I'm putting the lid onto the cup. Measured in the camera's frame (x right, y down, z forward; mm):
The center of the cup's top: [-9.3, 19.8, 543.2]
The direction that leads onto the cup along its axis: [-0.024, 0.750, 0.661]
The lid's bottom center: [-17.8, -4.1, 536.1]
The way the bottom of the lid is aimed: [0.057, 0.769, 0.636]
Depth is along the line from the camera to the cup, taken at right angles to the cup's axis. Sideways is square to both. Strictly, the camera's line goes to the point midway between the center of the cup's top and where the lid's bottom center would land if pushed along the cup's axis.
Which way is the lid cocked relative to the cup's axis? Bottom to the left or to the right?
right
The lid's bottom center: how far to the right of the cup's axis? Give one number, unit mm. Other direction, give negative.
-9.0
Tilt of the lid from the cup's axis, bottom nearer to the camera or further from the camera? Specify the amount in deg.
nearer, 2°
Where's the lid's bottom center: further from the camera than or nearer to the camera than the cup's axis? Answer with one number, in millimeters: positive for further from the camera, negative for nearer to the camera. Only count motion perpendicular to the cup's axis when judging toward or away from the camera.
10.6
